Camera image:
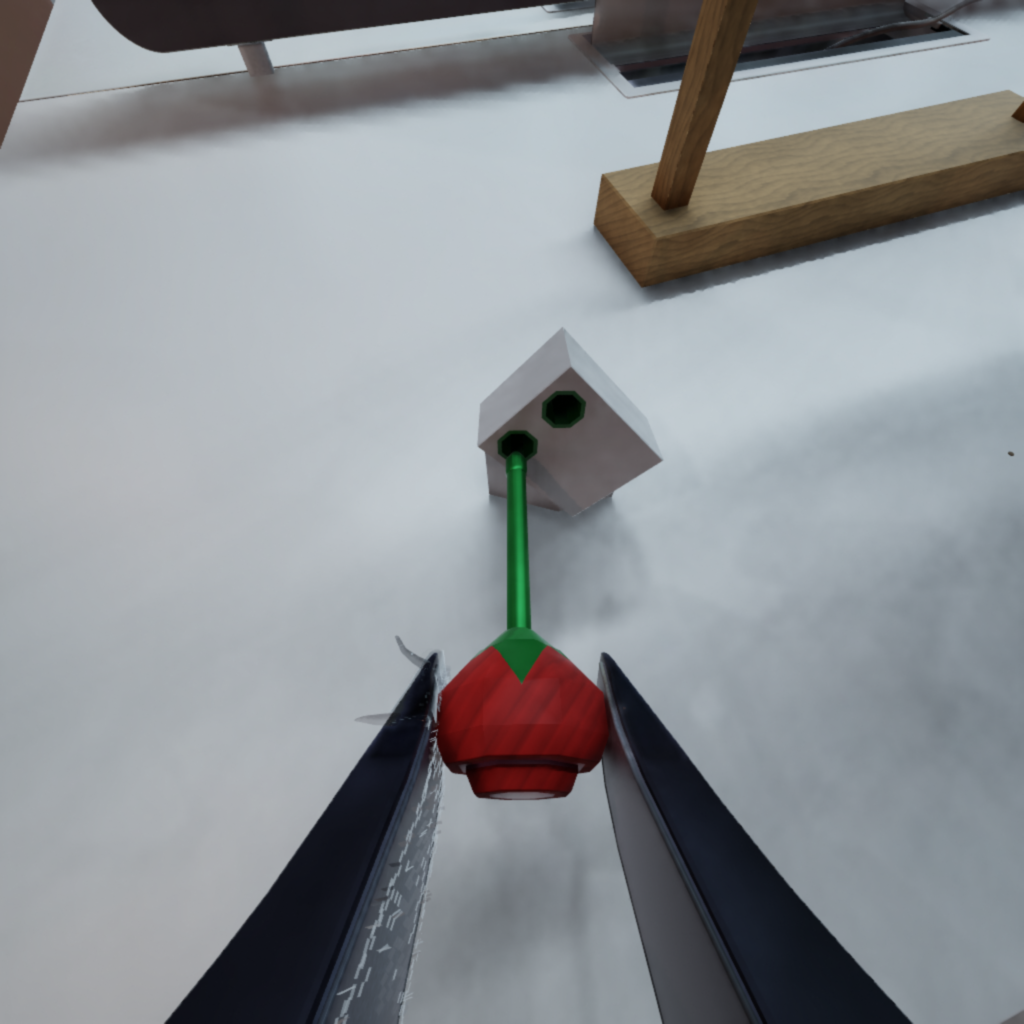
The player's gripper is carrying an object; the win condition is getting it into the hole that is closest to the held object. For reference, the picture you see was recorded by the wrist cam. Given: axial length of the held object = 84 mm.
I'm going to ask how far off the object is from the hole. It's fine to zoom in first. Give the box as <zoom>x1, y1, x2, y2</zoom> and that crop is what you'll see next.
<zoom>450, 410, 600, 560</zoom>
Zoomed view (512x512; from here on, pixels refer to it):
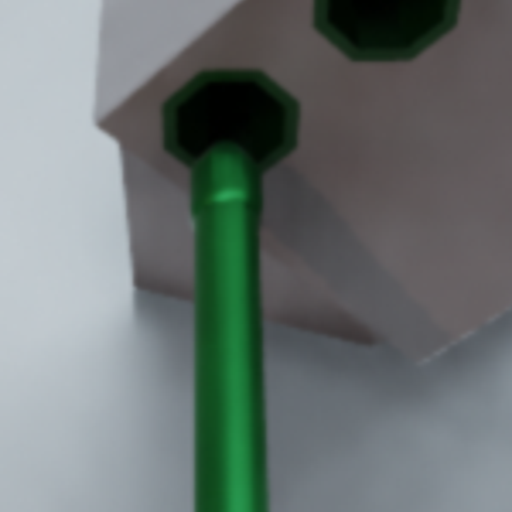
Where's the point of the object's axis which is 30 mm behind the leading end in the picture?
(230, 434)
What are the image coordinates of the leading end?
(225, 150)
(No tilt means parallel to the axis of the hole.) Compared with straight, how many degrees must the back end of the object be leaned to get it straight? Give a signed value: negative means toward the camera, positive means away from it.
-5°
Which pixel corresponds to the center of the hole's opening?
(230, 126)
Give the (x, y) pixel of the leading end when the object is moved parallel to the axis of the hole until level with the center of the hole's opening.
(224, 141)
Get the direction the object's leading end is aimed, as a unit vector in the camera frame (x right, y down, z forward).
[-0.01, -0.78, 0.62]
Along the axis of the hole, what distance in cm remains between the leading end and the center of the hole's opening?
0.1 cm
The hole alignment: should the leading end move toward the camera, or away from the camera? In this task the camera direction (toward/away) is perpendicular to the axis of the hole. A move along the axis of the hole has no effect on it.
Toward
